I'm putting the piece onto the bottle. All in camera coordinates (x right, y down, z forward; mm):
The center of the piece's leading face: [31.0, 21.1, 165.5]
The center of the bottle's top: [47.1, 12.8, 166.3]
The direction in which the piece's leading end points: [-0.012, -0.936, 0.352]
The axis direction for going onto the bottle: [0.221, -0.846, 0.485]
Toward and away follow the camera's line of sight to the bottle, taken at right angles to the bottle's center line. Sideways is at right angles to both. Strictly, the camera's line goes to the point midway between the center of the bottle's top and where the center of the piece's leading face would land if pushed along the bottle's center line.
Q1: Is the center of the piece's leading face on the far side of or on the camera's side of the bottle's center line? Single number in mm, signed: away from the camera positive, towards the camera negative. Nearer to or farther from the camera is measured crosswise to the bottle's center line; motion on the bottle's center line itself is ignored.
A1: 1.2
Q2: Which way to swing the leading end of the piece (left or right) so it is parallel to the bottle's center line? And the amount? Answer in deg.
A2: right, 12 degrees
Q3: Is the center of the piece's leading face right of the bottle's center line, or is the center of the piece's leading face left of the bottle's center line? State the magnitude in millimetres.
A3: left, 14.4 mm
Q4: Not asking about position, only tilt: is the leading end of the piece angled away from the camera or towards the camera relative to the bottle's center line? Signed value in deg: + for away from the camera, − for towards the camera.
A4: -11
